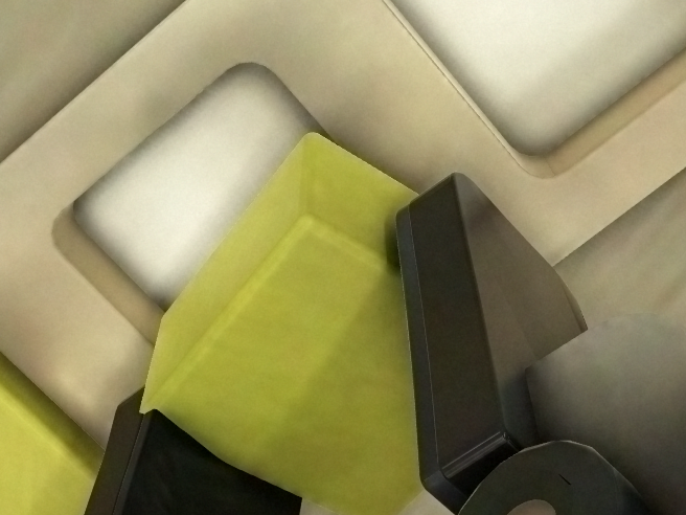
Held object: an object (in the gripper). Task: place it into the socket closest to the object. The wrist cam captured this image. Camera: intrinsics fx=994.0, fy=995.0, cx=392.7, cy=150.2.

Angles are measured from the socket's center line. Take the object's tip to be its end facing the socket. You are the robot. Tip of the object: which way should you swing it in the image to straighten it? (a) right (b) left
a
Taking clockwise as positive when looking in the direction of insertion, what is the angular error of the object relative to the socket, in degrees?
-15°
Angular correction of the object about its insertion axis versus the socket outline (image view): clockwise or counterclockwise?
clockwise
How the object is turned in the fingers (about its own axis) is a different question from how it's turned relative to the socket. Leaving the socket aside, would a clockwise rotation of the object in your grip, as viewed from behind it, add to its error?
No
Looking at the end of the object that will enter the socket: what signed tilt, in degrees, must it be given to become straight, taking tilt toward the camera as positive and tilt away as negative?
-13°
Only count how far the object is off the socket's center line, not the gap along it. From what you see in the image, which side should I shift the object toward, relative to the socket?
The left
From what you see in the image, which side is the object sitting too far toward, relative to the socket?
The right
